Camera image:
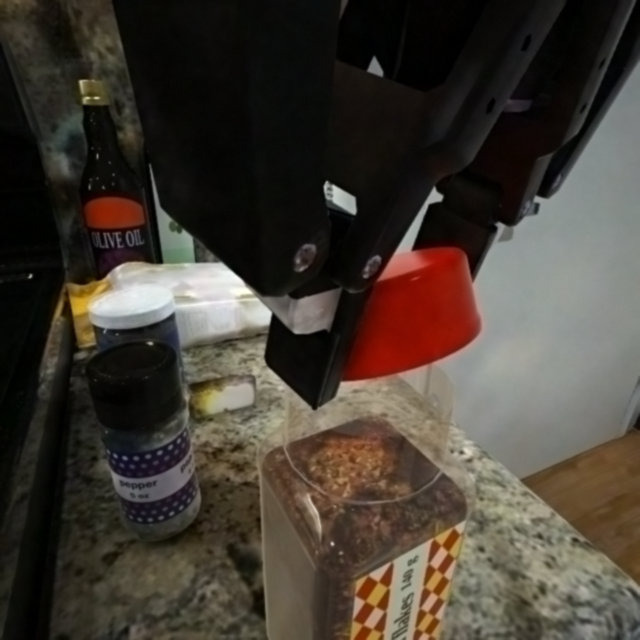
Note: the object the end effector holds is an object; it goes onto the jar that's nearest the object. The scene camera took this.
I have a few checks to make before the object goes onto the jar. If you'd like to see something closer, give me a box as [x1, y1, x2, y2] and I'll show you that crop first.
[200, 190, 540, 530]
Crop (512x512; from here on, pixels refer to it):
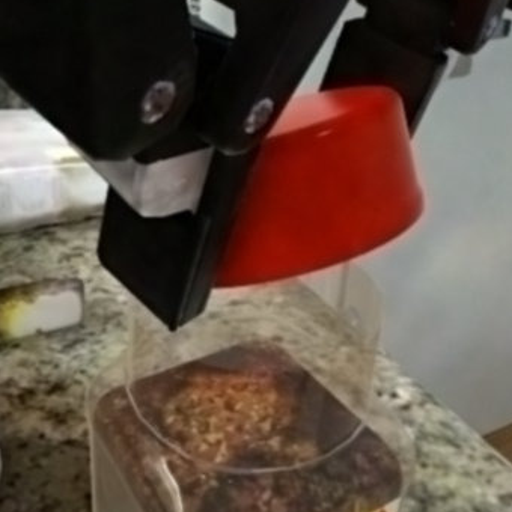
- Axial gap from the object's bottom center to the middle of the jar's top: 11 mm
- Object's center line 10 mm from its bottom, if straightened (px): [278, 182]
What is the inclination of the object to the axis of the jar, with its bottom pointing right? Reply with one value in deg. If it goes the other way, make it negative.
17
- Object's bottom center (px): [274, 228]
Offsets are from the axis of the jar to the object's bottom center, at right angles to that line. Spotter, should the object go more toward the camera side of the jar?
Yes
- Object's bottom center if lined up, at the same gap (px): [256, 237]
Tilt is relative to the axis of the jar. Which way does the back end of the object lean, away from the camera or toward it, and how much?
Away from the camera, 10 degrees.
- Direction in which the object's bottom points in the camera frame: [0.26, 0.94, 0.21]
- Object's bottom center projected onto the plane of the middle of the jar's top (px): [270, 277]
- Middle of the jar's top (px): [253, 287]
